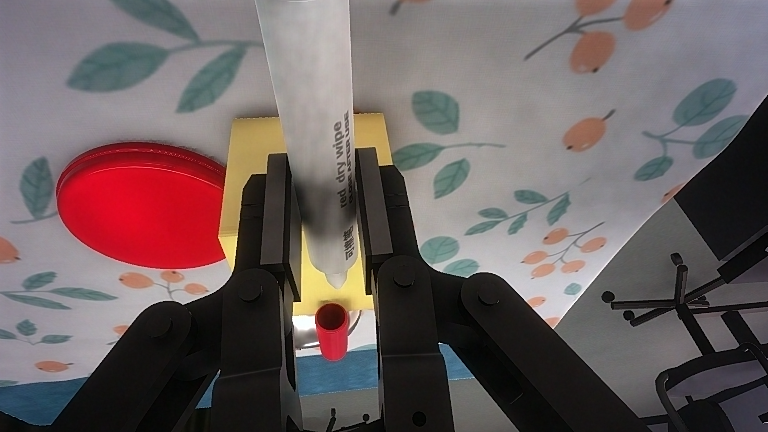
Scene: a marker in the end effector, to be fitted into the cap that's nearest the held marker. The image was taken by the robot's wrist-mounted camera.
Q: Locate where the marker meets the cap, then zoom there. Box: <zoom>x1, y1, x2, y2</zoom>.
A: <zoom>250, 200, 400, 350</zoom>
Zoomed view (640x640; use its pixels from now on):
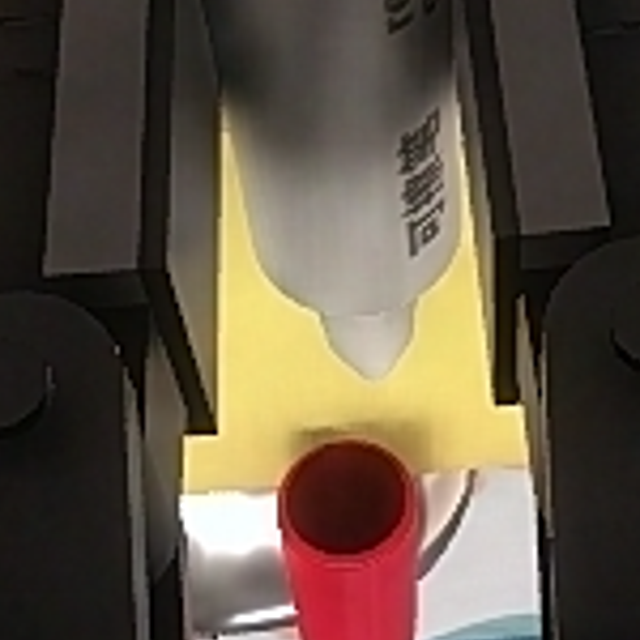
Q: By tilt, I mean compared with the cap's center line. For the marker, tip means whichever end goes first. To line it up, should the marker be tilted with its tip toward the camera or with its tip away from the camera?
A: Tilt it 3° with its tip toward the camera.
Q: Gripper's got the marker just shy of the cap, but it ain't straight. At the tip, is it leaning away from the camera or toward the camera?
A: Away
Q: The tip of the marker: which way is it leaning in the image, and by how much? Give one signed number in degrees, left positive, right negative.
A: -2°
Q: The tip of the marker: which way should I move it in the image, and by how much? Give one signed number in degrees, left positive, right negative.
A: 2°
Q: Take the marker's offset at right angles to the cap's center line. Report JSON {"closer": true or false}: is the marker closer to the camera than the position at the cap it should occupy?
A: {"closer": true}
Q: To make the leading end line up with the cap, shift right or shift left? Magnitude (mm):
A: 3.9 mm left
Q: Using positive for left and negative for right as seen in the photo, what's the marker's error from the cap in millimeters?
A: -3.9 mm
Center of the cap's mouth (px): [346, 498]
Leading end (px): [375, 368]
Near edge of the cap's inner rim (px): [350, 555]
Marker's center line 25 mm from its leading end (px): [358, 231]
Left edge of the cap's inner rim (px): [285, 505]
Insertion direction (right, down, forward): [-0.05, 0.63, 0.78]
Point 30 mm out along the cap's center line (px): [333, 361]
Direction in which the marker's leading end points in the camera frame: [-0.03, 0.59, 0.81]
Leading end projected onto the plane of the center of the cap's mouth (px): [384, 525]
